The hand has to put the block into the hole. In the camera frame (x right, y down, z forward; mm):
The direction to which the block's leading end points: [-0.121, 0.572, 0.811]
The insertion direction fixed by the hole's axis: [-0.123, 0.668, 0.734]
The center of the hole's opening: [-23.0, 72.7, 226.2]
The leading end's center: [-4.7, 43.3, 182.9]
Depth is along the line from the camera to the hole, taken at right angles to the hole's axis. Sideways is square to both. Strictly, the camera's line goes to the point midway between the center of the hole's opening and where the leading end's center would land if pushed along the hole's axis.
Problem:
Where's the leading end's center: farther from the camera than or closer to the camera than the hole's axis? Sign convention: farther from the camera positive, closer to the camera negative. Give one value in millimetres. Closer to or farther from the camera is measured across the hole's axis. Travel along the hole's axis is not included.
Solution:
-6.3

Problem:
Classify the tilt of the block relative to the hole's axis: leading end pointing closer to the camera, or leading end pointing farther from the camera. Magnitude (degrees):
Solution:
Farther, 7°

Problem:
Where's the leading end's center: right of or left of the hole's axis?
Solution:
Right
